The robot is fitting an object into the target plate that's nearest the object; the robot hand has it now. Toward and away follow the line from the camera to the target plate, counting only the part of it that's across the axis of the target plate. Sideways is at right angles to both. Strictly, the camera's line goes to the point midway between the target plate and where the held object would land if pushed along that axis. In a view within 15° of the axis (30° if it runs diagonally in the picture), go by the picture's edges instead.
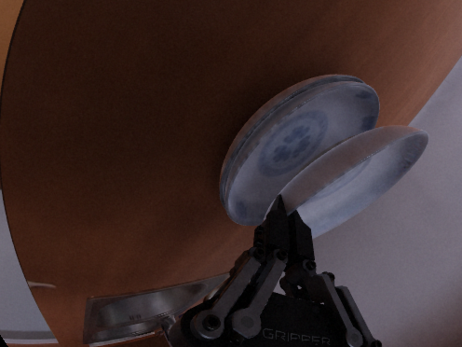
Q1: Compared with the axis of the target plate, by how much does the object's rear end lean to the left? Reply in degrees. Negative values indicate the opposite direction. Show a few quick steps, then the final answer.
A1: Leading end at (332, 173)
30 mm back along its center line: (347, 195)
If it were straight, that would be at (350, 193)
The difference has a component of 3.9 px to the left
At about 0.97 px/mm, that's 3.9 / 0.97 = 4.0 mm
Its rear end leans asin(4.0 / 30) = 8° that way, so its leading end points to the right
Answer: 8
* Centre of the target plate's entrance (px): (313, 167)
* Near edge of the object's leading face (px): (317, 154)
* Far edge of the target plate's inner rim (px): (331, 185)
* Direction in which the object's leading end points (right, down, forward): [-0.43, -0.75, 0.51]
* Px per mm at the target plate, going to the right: 0.9
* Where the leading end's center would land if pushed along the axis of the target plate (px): (323, 163)
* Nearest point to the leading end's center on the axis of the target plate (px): (322, 177)
